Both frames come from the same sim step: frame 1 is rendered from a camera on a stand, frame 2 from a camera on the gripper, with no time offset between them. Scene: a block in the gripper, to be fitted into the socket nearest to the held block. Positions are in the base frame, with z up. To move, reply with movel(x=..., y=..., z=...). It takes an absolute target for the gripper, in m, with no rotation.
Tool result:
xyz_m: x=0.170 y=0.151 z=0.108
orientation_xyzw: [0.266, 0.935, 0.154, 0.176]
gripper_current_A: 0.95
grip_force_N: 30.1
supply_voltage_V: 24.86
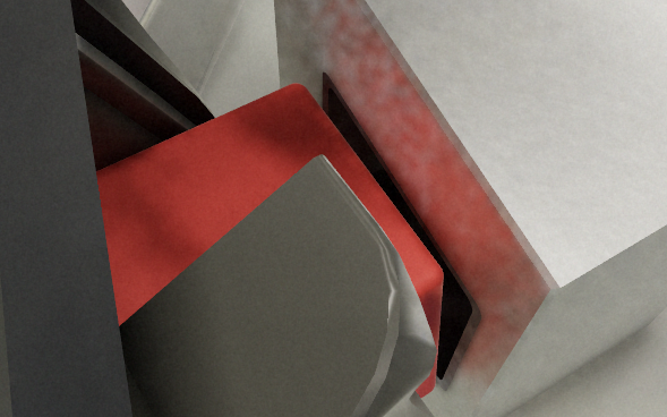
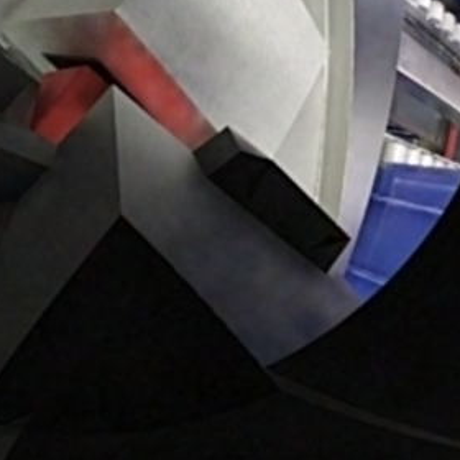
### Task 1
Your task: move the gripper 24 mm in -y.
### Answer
movel(x=0.170, y=0.127, z=0.108)
